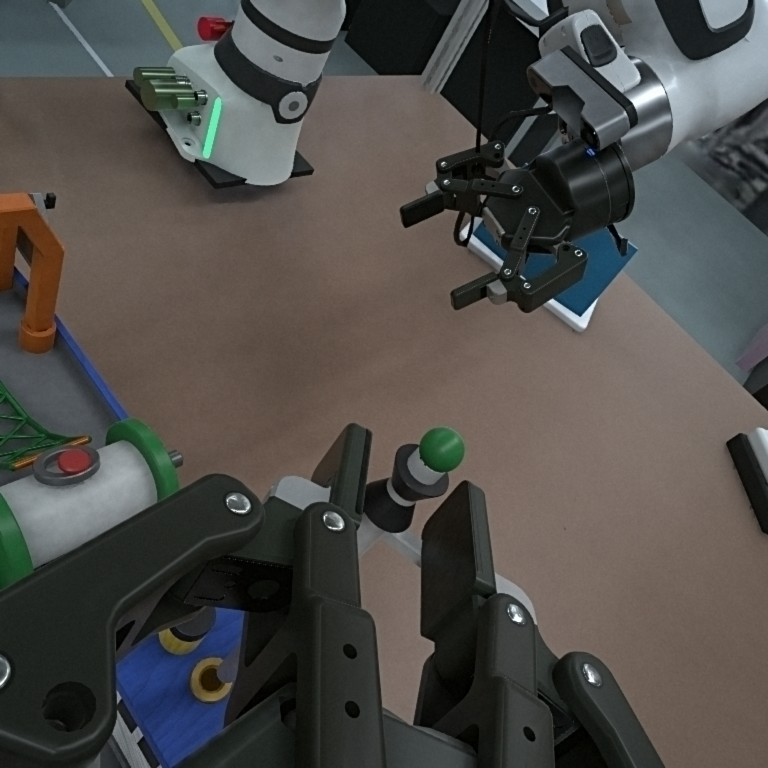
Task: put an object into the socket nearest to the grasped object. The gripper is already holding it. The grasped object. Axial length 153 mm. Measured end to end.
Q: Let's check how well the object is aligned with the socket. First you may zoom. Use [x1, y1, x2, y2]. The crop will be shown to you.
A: [190, 650, 290, 750]
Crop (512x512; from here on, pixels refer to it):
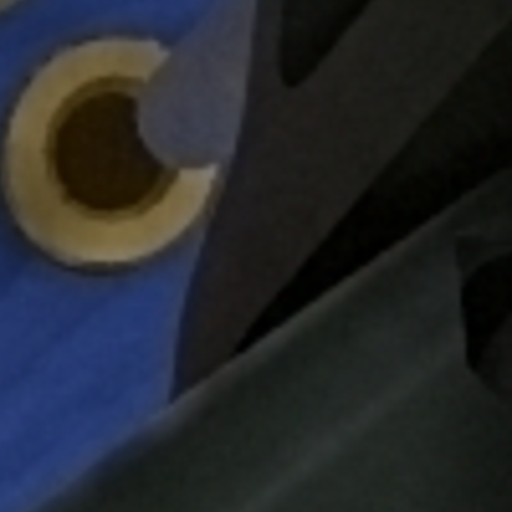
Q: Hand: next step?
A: Tilt the object's back end 3° left and 4° toward the bottom of the picture, pivoting on its leading end. Shift the object 2 mm left and 1 mm toward the top of the picture. Then guide it straight in.
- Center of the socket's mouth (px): (113, 148)
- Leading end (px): (180, 122)
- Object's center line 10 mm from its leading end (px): (230, 71)
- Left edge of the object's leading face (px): (132, 114)
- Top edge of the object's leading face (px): (187, 71)
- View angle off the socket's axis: 21°
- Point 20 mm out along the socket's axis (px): (189, 67)
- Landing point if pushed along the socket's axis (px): (134, 170)
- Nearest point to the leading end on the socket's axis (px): (159, 99)
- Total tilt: 5°
